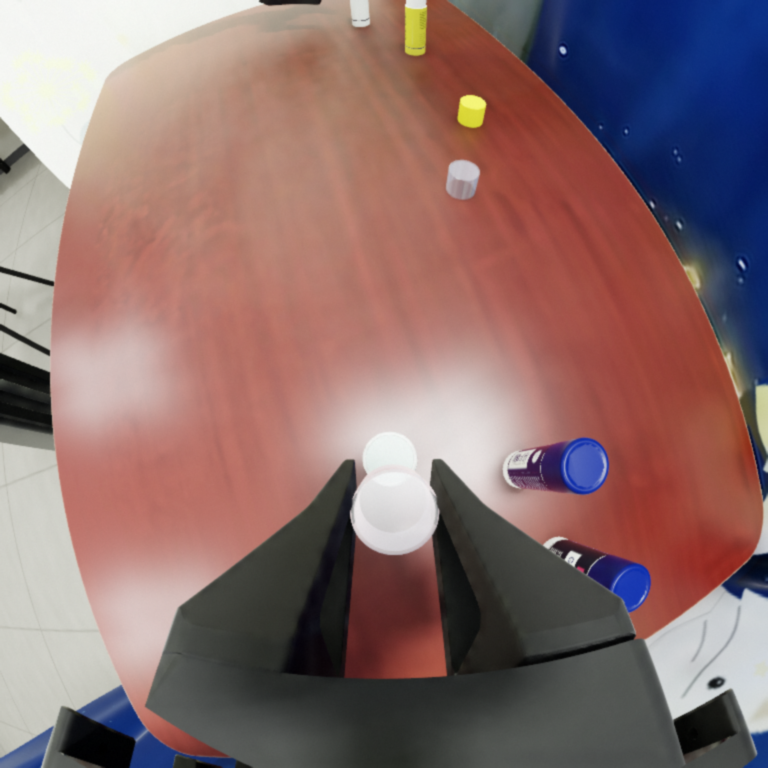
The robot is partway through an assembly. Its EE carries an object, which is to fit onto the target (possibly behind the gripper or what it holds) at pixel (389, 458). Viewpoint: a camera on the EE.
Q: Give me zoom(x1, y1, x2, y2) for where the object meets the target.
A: zoom(280, 380, 500, 600)
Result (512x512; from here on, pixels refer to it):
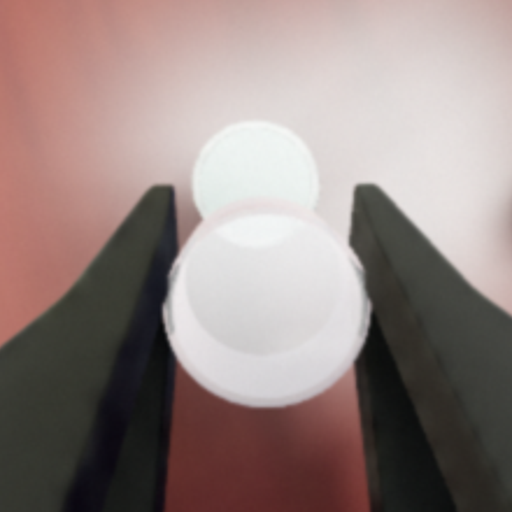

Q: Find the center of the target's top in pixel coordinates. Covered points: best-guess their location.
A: (255, 183)

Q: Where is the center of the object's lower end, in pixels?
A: (263, 280)

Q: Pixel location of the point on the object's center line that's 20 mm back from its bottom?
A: (266, 303)

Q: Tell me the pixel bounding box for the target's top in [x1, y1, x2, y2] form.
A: [192, 120, 318, 246]

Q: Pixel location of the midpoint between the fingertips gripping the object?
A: (263, 218)

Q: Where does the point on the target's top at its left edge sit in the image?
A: (191, 183)

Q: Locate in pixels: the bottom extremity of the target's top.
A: (255, 246)

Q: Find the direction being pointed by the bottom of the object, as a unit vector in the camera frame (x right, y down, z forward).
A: [0.00, 0.15, 0.99]

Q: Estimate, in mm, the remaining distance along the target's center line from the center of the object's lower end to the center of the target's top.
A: Unclear from nearly end-on: probably 18 to 35 mm. A side view would settle it.

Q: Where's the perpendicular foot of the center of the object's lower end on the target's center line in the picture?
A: (251, 177)

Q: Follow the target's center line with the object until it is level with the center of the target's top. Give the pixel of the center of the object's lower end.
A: (264, 269)

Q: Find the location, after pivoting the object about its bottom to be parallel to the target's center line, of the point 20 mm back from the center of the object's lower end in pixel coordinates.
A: (261, 292)

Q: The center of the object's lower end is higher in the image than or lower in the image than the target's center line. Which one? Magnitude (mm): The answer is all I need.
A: lower, 15 mm

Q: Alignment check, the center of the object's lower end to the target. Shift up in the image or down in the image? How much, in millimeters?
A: up, 15 mm

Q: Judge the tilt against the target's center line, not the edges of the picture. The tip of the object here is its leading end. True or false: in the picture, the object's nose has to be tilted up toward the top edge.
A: False

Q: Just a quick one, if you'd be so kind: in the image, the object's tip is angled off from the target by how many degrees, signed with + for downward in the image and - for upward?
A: -4°

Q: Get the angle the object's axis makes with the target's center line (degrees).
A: 5°
